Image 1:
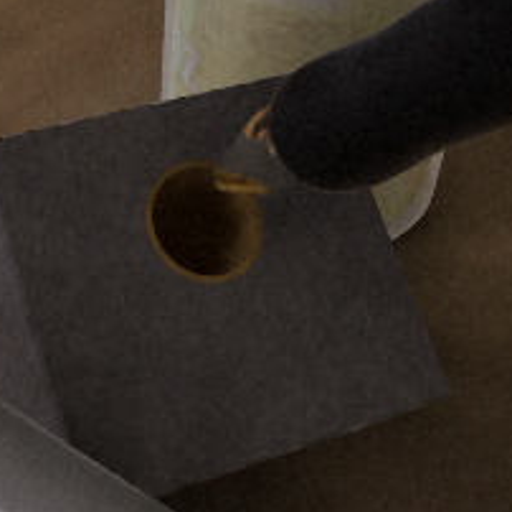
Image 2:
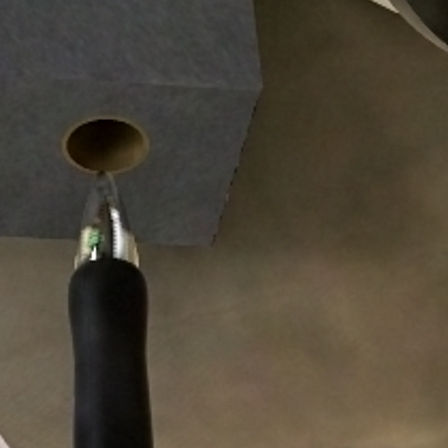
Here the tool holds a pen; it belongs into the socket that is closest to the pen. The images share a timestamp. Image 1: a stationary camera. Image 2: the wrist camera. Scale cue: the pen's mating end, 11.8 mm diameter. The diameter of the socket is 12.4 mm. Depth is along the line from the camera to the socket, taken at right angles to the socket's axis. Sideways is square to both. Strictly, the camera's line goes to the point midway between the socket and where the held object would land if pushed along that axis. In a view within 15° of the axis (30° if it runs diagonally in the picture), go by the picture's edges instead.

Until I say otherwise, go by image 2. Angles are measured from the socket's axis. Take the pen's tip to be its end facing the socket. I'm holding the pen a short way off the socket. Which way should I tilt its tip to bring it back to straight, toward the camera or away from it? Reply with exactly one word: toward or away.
away
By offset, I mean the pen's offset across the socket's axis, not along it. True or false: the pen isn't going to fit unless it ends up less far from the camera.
False
